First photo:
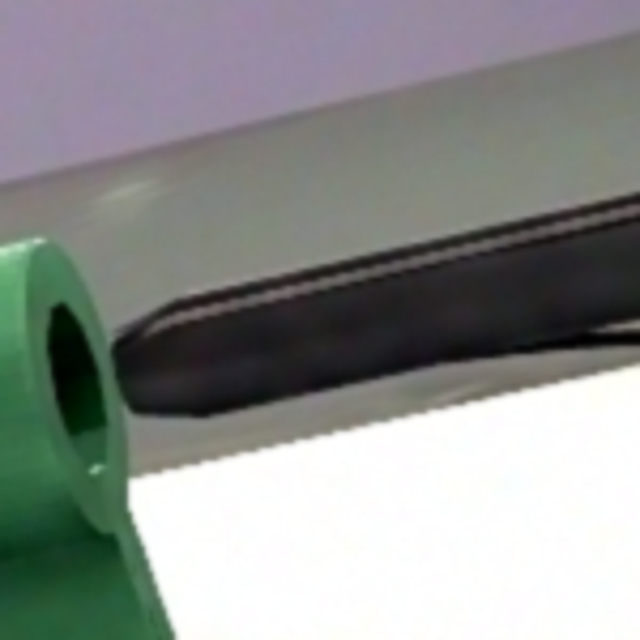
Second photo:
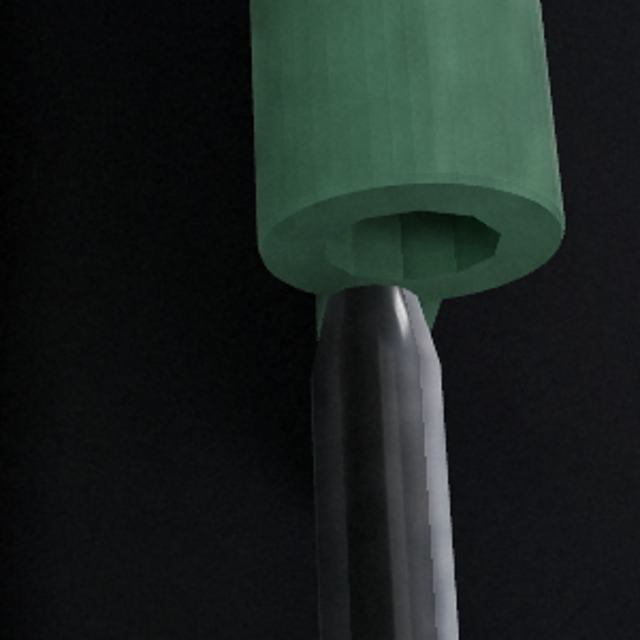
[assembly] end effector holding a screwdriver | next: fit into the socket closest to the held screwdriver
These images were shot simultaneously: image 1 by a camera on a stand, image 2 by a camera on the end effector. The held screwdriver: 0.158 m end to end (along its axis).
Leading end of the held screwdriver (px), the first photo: [126, 371]
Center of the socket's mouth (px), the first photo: [78, 387]
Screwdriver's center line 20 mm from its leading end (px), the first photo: [416, 305]
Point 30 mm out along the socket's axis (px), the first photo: [510, 287]
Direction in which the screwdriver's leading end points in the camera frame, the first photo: [-0.93, 0.21, 0.29]
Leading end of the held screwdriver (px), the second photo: [371, 301]
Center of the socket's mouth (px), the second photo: [411, 246]
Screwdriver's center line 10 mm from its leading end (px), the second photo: [379, 453]
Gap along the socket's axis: 4 mm
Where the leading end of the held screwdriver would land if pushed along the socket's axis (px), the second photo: [367, 238]
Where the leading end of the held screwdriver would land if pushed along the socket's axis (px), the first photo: [63, 386]

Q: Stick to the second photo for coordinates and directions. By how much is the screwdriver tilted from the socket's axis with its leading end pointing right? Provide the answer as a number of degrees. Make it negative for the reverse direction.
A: 0.5

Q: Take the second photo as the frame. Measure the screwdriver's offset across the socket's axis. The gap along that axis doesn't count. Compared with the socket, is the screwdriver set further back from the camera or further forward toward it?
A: Further forward

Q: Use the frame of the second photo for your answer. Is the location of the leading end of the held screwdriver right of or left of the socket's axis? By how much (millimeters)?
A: 3 mm left

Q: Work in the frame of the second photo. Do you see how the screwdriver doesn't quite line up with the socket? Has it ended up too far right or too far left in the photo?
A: It's ended up too far left.
